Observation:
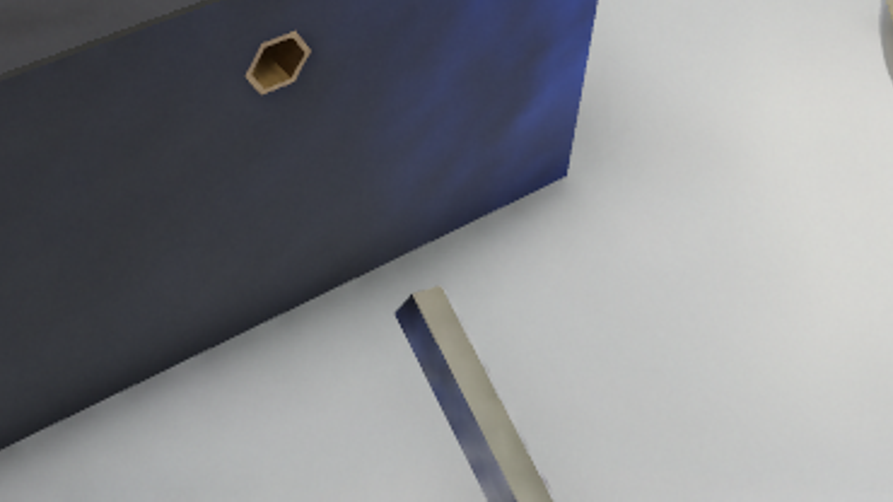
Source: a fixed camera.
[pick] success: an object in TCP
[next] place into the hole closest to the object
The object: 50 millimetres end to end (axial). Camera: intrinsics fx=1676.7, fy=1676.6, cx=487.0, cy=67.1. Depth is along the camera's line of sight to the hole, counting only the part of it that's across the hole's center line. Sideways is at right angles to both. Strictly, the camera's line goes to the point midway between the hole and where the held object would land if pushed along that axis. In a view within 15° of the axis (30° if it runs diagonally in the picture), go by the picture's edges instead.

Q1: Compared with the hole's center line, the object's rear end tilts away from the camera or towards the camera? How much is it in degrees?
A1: 2° away
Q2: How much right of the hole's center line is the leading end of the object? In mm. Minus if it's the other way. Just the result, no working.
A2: -5.3
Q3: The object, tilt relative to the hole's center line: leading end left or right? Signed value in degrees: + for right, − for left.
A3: +13
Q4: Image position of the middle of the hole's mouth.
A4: (278, 63)
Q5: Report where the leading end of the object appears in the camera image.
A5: (422, 303)
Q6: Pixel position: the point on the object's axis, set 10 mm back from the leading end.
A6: (470, 398)
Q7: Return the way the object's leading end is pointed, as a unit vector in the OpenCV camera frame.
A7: [-0.43, -0.72, 0.55]
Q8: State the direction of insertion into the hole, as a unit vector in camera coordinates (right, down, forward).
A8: [-0.60, -0.56, 0.56]
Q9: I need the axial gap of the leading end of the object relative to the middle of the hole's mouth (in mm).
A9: 30.7
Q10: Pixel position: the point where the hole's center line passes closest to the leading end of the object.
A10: (464, 260)
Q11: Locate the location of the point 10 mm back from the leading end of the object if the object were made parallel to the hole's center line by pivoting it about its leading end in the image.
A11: (490, 380)
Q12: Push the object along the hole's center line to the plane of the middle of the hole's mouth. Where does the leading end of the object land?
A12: (240, 102)
